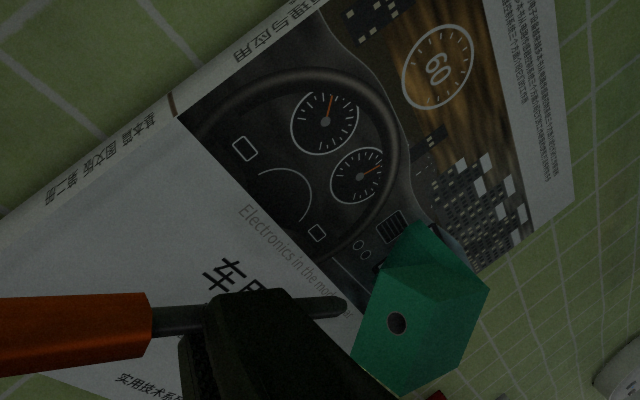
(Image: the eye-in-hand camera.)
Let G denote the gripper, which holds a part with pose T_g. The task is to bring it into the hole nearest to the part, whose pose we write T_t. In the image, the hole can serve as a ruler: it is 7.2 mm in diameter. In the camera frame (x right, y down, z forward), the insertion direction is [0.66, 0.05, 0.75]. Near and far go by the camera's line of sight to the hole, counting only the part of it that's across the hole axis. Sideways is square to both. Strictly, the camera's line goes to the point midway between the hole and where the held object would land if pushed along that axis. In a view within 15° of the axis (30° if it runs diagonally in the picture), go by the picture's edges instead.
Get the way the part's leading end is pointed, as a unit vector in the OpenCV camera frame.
[0.70, 0.11, 0.71]
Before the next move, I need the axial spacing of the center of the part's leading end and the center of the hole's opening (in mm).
29 mm
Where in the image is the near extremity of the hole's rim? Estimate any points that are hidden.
(405, 321)
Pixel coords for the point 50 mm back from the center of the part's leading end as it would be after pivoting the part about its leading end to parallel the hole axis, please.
(190, 335)
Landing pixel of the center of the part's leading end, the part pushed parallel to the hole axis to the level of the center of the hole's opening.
(395, 295)
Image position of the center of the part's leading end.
(342, 305)
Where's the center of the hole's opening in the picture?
(396, 323)
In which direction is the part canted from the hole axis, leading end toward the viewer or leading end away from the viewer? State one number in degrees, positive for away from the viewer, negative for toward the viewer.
-1.6
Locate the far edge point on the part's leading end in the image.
(336, 307)
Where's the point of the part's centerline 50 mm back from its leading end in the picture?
(185, 319)
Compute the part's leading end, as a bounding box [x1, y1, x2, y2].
[336, 297, 348, 314]
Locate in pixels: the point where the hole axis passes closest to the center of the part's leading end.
(342, 338)
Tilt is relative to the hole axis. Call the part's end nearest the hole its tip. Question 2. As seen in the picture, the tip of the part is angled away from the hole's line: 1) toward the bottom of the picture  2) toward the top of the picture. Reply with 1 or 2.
1
